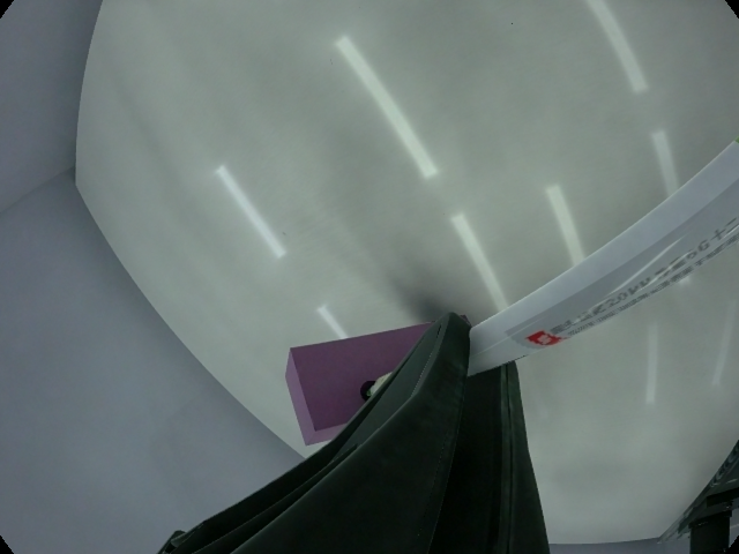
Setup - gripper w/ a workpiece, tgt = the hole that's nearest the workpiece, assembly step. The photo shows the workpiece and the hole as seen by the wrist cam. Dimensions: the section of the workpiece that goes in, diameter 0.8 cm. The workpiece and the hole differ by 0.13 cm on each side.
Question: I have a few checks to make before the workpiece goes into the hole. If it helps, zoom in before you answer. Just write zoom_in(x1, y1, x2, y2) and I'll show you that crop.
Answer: zoom_in(300, 320, 420, 440)
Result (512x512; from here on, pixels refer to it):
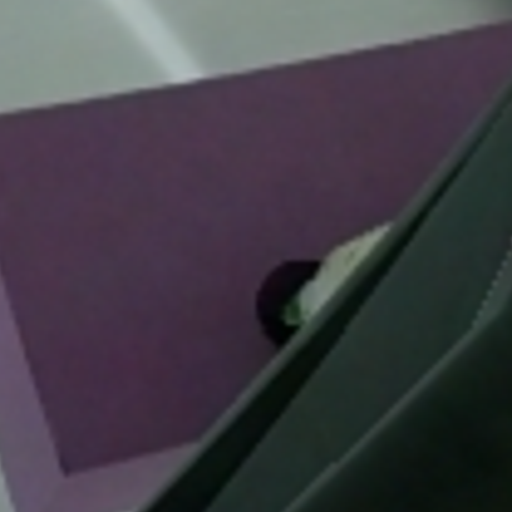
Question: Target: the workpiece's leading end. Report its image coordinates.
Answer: x=289, y=315
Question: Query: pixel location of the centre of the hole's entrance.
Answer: x=310, y=309
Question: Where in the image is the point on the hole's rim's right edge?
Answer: x=362, y=314
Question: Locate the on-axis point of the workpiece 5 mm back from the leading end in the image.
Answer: x=311, y=307
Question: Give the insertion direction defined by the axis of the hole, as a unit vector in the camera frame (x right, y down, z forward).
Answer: [-0.29, 0.65, 0.70]
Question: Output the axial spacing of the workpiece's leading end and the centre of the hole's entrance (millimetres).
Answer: 0.6 mm
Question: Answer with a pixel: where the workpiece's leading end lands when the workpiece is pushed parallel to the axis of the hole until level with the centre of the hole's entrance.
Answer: x=287, y=317
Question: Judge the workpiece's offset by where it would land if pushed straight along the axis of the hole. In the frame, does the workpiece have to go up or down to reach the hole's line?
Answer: It has to go up in the frame.
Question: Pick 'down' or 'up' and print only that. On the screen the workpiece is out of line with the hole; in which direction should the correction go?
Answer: up
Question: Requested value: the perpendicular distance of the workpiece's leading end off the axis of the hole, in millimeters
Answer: 2.4 mm
